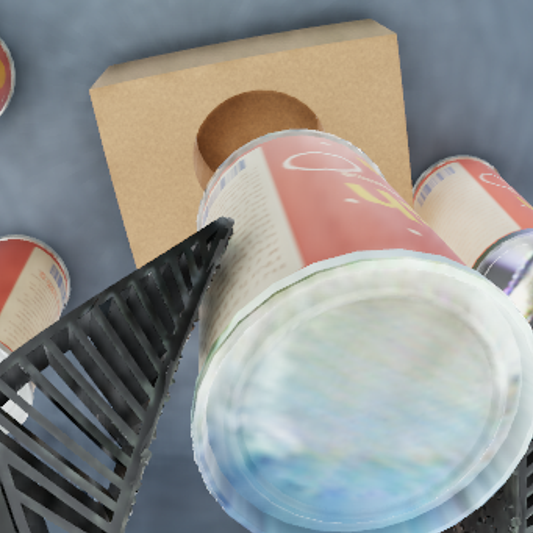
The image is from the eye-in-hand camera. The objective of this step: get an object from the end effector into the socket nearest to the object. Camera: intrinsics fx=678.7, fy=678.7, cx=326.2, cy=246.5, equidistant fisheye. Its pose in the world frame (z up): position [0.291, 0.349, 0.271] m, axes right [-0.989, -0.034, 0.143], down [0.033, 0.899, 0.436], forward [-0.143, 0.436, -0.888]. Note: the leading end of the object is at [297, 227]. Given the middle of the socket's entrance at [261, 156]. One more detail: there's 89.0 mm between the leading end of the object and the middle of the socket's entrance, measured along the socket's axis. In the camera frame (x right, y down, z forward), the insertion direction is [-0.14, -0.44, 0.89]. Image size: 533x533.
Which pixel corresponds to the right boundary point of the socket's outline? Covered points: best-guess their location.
[328, 142]

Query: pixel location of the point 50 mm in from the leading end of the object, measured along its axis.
[330, 312]

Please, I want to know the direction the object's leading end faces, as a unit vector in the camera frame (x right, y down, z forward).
[-0.17, -0.34, 0.92]

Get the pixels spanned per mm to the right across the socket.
2.6

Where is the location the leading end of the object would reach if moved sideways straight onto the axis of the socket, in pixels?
[280, 264]

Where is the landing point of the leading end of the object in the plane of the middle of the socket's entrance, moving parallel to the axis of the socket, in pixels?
[272, 130]

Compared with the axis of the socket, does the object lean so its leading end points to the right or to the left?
left

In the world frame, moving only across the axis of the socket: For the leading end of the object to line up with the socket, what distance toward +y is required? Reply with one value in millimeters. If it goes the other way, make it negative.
10.4

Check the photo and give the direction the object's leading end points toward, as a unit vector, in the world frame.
[0.02, 0.10, -0.99]

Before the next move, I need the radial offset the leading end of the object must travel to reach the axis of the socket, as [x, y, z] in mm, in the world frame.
[4.2, 10.4, 0.0]

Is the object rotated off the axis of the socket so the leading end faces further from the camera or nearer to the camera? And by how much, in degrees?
further, 5 deg

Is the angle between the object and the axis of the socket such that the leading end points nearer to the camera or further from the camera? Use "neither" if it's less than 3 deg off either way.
further

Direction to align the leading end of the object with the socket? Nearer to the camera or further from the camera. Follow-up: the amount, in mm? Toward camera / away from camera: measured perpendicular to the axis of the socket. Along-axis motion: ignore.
further, 9.4 mm

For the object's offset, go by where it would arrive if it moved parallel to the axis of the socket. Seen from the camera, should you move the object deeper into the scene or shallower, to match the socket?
Deeper
